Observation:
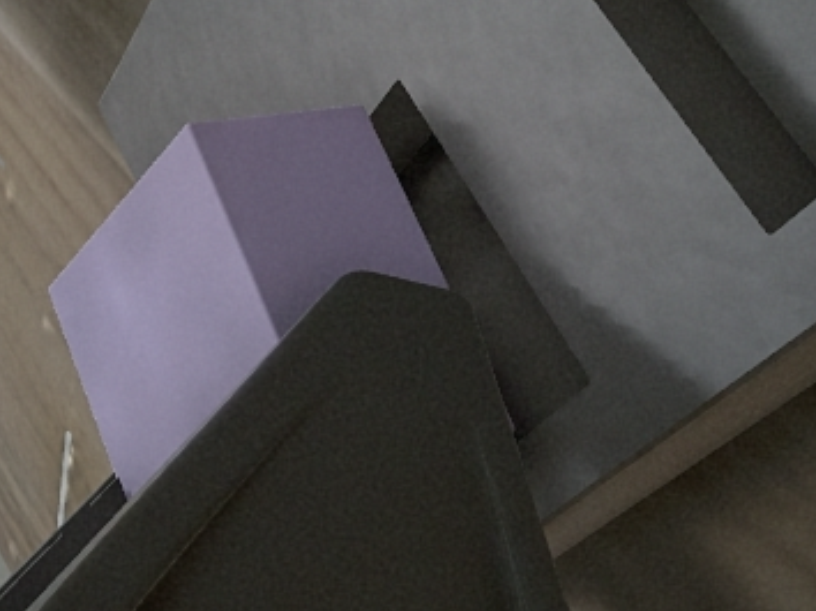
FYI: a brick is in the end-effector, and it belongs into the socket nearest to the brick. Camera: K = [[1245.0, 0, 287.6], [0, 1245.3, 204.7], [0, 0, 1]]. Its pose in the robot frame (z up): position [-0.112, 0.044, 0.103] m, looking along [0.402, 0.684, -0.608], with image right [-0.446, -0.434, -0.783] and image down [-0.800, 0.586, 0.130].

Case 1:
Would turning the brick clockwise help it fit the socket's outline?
No.
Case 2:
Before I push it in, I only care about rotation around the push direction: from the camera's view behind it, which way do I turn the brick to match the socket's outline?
Counterclockwise
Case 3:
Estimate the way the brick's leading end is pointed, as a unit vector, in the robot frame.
[0.00, 0.00, -1.00]
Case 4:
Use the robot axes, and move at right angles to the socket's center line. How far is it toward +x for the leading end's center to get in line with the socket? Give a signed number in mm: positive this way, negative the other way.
-1
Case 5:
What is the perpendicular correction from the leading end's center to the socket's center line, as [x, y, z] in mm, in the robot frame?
[-1.5, -3.1, 0.0]
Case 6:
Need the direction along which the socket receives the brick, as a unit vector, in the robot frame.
[0.00, 0.00, -1.00]
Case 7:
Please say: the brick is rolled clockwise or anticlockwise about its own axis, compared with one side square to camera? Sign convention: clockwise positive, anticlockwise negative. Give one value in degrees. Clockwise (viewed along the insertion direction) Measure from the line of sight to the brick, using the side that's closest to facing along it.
-15
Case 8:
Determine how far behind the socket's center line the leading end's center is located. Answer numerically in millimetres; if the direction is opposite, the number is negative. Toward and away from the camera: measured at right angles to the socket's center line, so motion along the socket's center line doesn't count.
3
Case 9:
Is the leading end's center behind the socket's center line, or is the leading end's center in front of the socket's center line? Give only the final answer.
Behind
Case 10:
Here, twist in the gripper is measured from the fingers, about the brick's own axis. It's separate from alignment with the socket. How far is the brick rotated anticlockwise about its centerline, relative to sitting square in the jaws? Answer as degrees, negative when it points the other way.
-1
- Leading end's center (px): [340, 332]
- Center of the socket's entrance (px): [395, 319]
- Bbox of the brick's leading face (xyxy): [205, 102, 518, 536]
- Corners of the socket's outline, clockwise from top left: [398, 77], [591, 381], [393, 543], [250, 273]
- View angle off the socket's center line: 49°
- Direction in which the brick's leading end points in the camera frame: [0.78, -0.13, 0.61]
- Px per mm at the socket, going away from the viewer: 7.0
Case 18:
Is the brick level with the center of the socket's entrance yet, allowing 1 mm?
No
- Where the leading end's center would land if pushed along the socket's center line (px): [372, 323]
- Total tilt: 0°
